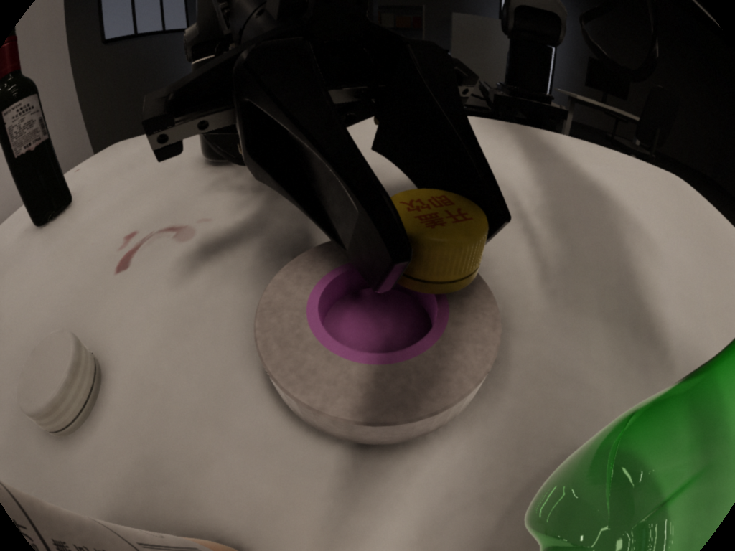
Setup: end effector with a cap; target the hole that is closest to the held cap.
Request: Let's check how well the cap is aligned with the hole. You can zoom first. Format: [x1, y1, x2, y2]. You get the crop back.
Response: [220, 120, 540, 440]
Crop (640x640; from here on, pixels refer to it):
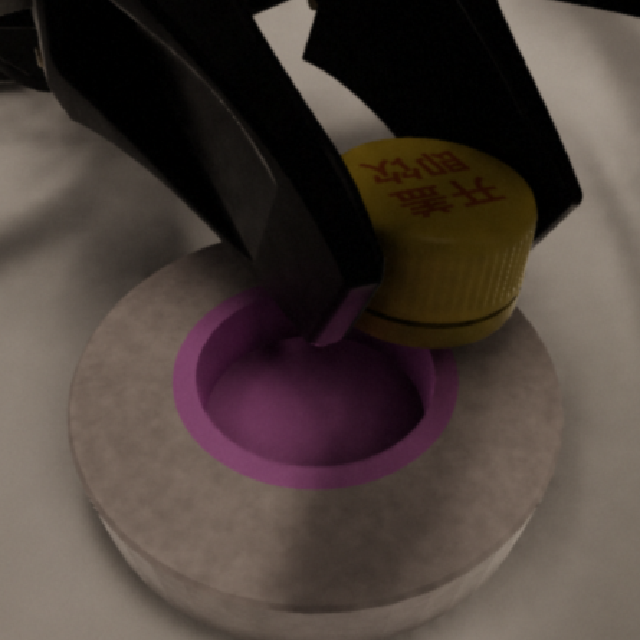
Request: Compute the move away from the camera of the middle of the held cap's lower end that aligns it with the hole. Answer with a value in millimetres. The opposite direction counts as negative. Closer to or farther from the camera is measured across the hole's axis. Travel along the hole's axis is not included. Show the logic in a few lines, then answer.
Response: Lower end at [418, 276], hole at [315, 366]
Gap along the axis ≈ 3.7 mm
Pushed straight in, it lands at [415, 295]
Its miss has a component of 79.3 px further from the camera
Scale that way ≈ 4.7 px/mm
Offset = 79.3 / 4.7 = 16.9 mm
Answer: -16.9
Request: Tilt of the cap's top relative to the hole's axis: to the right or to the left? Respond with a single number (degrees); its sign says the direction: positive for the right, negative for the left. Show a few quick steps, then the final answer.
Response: Lower end at [418, 276]
10 mm back along its center line: [426, 222]
If it were straight, that would be at [425, 221]
The difference has a component of 1.3 px to the right
At about 7.0 px/mm, that's 1.3 / 7.0 = 0.2 mm
Its top leans asin(0.2 / 10) = 1° that way, so its lower end points to the left
Answer: +1
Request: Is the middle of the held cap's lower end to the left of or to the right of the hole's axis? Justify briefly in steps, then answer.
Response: Lower end at [418, 276], hole at [315, 366]
Gap along the axis ≈ 3.7 mm
Pushed straight in, it lands at [415, 295]
Its miss has a component of 93.3 px to the right
Scale that way ≈ 6.87 px/mm
Offset = 93.3 / 6.87 = 13.6 mm
Answer: right
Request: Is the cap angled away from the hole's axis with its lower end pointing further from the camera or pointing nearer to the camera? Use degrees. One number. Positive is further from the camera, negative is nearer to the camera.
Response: 0
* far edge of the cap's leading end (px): [417, 221]
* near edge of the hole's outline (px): [297, 466]
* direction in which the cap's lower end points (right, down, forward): [0.00, 0.74, 0.67]
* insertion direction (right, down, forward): [0.02, 0.75, 0.67]
